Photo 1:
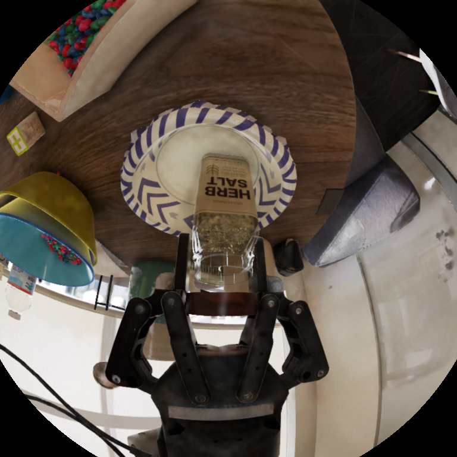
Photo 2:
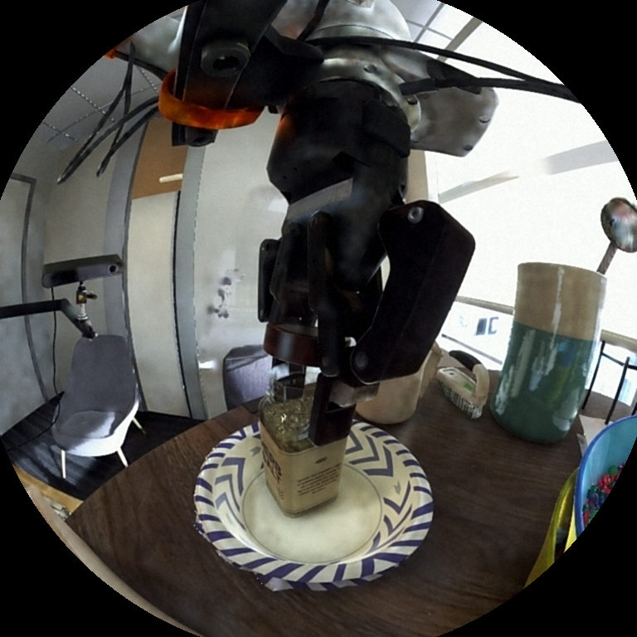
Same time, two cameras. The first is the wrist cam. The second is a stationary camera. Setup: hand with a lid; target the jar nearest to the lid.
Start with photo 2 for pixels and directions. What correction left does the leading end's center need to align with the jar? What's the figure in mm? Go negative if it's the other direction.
0
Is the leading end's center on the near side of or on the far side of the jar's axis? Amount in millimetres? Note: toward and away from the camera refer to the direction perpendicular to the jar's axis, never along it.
near side, 2 mm
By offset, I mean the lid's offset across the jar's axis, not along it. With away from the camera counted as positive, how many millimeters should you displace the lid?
2 mm
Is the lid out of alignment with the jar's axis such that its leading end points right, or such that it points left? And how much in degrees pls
left, 9°
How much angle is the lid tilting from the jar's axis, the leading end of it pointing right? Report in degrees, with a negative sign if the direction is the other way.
-9
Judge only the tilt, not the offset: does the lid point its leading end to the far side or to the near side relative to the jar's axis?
near side
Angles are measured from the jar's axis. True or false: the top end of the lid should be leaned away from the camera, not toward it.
False
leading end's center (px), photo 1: (221, 294)
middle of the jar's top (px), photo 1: (224, 276)
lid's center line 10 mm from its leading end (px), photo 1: (221, 310)
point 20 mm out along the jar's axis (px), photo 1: (224, 307)
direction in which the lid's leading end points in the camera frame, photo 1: [0.00, -0.91, 0.41]
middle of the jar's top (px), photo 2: (303, 373)
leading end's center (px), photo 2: (304, 353)
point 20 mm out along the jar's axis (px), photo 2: (304, 337)
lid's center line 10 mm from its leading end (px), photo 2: (308, 334)
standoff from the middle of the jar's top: 12 mm
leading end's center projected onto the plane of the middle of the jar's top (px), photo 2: (304, 374)
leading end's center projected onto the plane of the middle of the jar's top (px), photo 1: (221, 276)
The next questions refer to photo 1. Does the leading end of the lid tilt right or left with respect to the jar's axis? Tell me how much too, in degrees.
right, 1°
